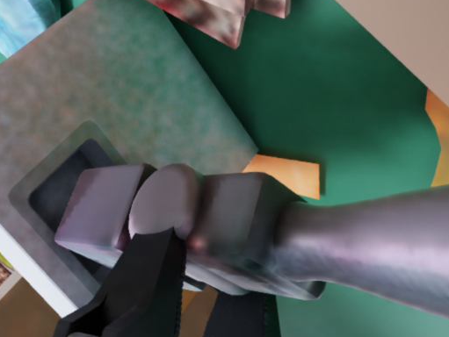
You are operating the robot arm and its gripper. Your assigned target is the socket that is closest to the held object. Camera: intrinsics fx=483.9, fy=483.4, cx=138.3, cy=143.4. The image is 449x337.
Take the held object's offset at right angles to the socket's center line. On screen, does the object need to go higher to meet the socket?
Yes
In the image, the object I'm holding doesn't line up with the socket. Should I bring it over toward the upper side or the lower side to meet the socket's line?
upper
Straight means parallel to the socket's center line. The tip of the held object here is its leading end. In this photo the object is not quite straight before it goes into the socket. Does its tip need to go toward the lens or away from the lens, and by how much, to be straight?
Away from the lens, 5°
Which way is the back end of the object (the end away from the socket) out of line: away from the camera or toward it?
Away from the camera
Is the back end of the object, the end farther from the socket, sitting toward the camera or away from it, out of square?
Away from it
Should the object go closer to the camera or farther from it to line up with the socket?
Closer
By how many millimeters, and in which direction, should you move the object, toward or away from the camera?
2.6 mm toward the camera
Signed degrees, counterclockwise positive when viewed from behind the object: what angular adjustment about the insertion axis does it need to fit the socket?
-22
